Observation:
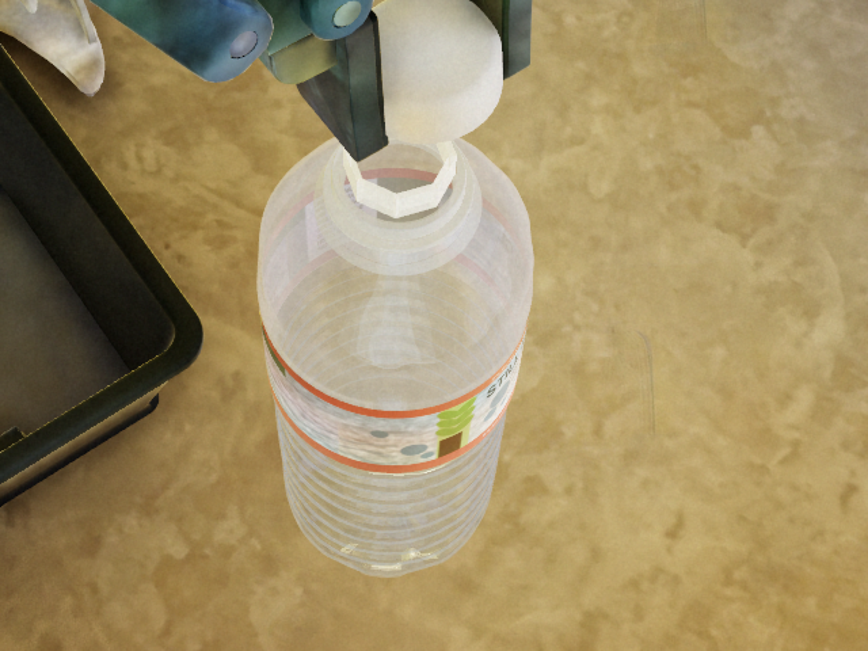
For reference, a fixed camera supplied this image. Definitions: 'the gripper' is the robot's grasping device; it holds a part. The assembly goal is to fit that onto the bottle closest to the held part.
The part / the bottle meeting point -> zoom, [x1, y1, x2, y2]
[250, 0, 640, 390]
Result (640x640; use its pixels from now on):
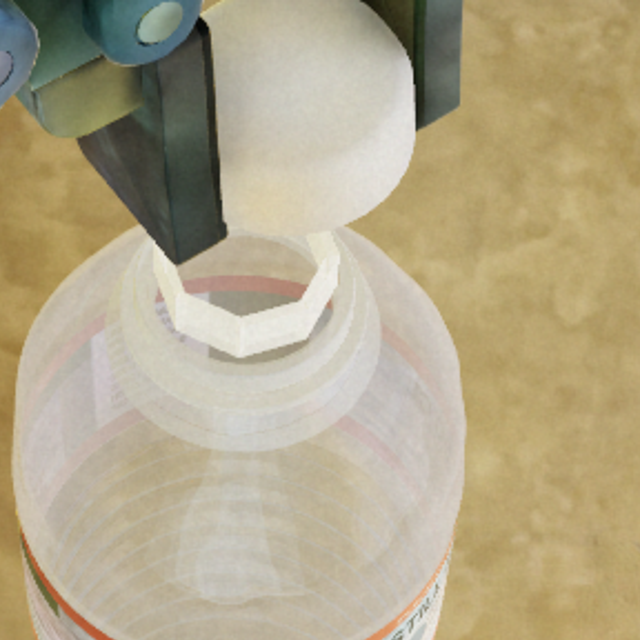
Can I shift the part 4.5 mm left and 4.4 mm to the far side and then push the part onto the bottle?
Not yet. Tilt the part's tail end 4° right and 2° to the near side, pivoting on its leading end. Then make that move, and guide it straight on.
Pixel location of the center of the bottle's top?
(246, 247)
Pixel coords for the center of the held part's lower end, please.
(290, 134)
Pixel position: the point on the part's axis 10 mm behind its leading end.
(287, 79)
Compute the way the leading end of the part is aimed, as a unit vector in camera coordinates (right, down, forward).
[0.03, 0.48, 0.88]
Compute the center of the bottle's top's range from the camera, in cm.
34.3 cm
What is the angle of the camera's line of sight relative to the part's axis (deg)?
37°
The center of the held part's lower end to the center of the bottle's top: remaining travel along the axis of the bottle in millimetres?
31.1 mm
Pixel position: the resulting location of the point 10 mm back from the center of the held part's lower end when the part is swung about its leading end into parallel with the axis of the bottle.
(293, 82)
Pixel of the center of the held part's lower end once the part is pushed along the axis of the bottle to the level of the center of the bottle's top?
(282, 279)
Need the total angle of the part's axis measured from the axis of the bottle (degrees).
4°
